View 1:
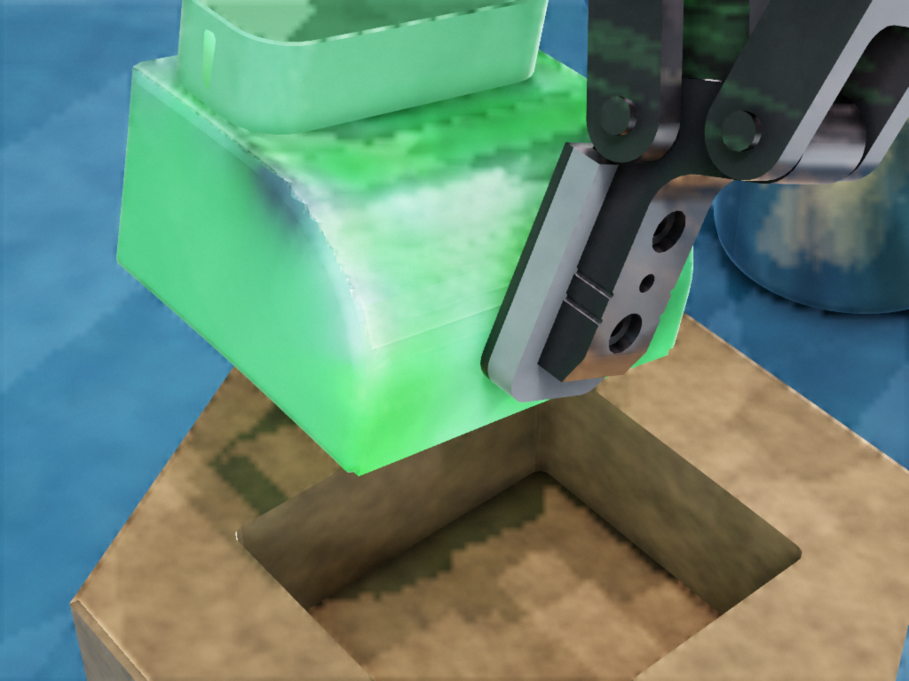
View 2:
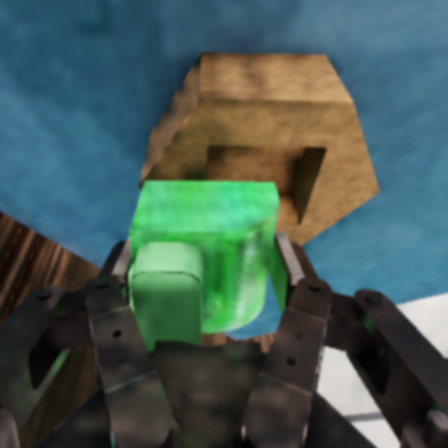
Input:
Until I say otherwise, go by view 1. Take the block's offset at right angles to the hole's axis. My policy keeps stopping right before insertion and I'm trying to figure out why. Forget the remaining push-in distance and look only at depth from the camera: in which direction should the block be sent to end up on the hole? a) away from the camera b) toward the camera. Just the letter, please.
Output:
b

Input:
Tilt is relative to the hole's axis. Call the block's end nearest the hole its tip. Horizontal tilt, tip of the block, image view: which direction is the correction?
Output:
Right

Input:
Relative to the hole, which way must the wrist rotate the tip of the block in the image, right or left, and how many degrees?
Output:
Right, 9.3 degrees

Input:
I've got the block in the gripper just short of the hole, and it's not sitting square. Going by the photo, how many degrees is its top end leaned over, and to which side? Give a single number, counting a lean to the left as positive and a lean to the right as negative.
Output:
-9.3°

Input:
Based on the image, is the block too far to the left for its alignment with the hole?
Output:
Yes

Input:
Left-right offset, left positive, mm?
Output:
19.2 mm

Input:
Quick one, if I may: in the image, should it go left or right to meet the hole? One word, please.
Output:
right

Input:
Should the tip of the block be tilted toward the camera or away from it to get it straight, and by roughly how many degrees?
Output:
Away from the camera, 8.0°

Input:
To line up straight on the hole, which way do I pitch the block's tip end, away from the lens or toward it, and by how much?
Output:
Away from the lens, 8.0°

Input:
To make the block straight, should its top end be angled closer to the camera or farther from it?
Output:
It should be angled closer to the camera.
